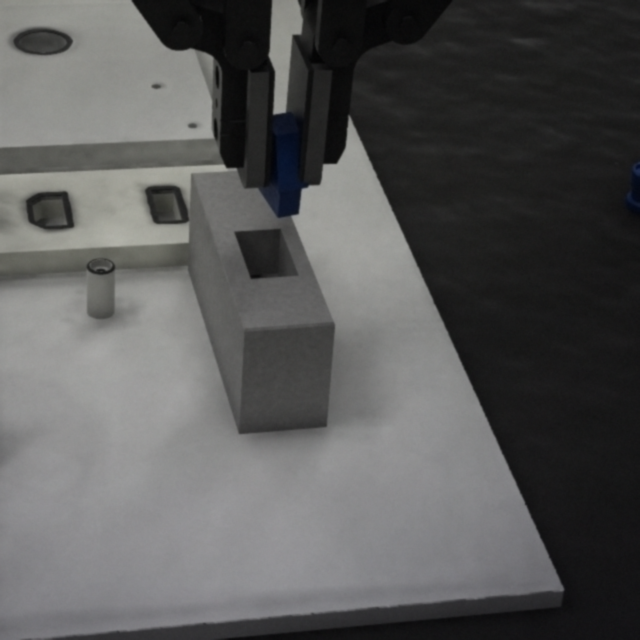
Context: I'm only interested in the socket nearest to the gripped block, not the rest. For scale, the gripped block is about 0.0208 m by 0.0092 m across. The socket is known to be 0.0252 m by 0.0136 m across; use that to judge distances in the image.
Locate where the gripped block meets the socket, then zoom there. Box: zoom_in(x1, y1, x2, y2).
zoom_in(120, 60, 400, 340)
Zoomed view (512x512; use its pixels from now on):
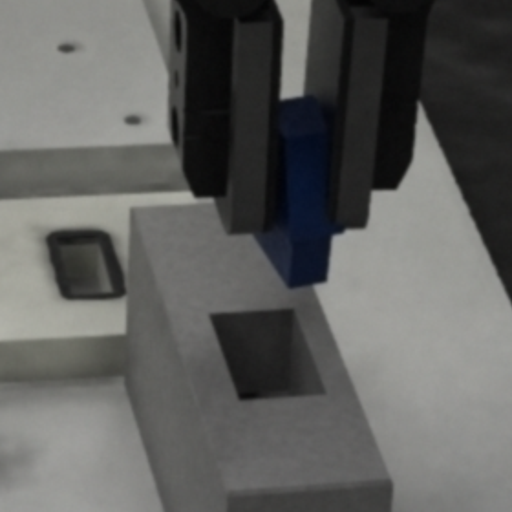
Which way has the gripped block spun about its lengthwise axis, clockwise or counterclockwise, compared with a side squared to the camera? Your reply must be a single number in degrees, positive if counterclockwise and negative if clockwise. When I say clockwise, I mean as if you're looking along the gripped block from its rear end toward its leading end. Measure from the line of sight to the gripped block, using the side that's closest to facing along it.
26
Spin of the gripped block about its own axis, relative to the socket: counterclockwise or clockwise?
counterclockwise
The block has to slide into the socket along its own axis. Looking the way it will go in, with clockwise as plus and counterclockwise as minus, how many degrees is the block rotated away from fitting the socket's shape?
-11°
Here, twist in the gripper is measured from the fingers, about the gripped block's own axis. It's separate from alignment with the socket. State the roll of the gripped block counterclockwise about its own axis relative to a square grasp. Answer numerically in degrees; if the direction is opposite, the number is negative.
12
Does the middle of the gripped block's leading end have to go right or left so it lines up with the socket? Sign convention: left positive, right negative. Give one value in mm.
2
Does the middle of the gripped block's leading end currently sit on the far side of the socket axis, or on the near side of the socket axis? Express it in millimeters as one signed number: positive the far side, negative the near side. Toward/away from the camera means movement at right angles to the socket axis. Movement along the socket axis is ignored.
10
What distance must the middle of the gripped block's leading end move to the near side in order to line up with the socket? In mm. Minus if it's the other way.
10
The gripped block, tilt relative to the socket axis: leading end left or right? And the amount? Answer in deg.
2° left
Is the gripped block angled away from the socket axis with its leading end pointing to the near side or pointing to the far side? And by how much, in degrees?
6° to the far side
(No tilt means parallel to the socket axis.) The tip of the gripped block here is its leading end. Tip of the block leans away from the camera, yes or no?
Yes
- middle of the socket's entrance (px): (266, 353)
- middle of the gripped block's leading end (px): (285, 251)
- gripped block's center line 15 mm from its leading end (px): (293, 172)
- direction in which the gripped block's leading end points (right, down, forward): [-0.10, 0.76, 0.64]
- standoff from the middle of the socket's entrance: 12 mm
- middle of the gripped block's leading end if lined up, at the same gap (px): (271, 284)
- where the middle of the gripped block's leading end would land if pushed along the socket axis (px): (281, 320)
